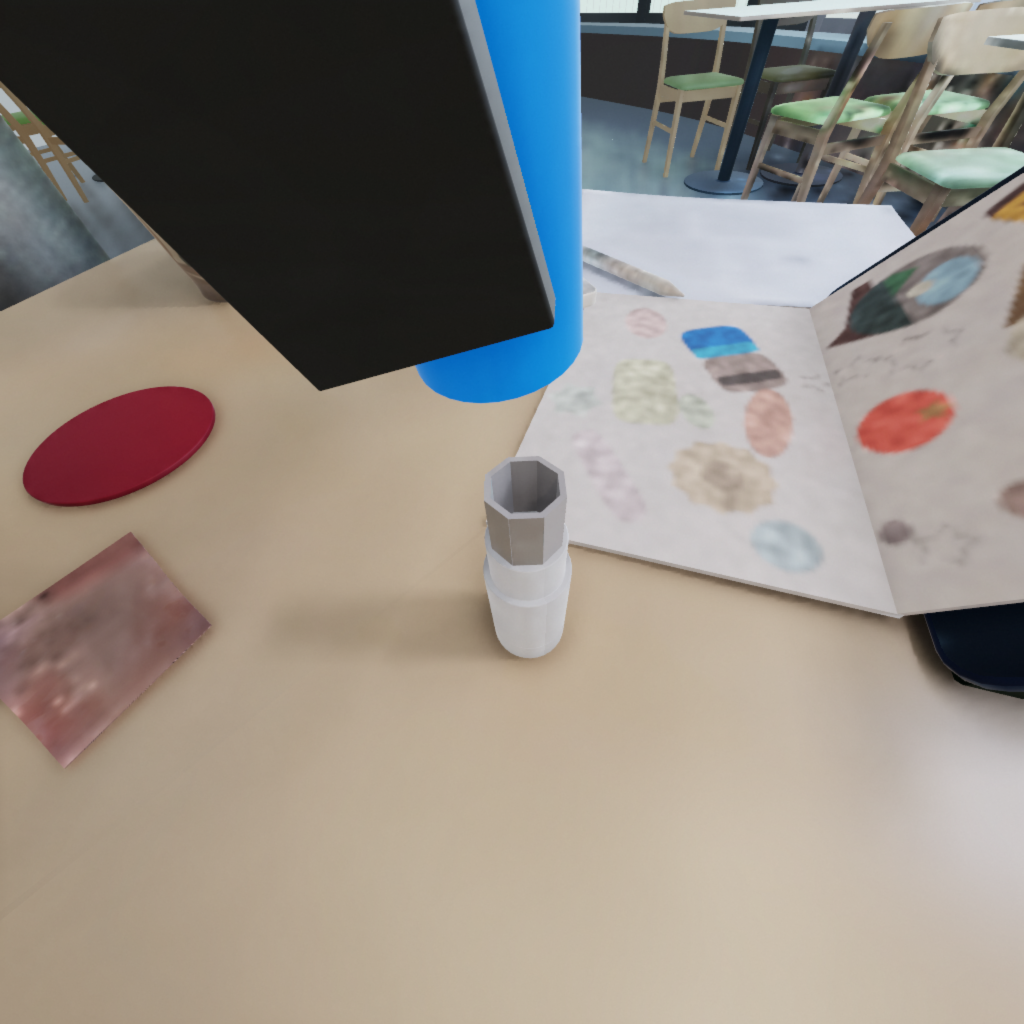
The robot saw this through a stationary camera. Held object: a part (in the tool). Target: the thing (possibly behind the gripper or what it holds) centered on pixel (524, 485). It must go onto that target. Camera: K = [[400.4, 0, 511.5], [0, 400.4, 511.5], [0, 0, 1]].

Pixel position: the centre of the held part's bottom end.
[498, 345]

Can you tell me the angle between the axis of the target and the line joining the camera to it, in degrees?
40.7

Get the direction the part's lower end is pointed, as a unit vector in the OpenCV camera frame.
[0.16, 0.53, 0.83]

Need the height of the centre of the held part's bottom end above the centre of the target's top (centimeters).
3.49

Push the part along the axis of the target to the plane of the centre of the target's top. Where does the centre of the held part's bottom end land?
[510, 498]

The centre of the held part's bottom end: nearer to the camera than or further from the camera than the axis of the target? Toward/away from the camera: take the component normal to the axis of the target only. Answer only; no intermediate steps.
Nearer

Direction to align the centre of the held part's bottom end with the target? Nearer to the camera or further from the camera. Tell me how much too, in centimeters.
0.33 cm further

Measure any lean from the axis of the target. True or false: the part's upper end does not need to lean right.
false

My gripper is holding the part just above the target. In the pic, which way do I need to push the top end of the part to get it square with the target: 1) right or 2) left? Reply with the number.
1

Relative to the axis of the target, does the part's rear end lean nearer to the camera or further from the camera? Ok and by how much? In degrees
4.1 degrees nearer

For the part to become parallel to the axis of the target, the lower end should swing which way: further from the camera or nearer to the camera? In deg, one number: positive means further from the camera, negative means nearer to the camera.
-4.1

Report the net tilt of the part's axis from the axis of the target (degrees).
7.7
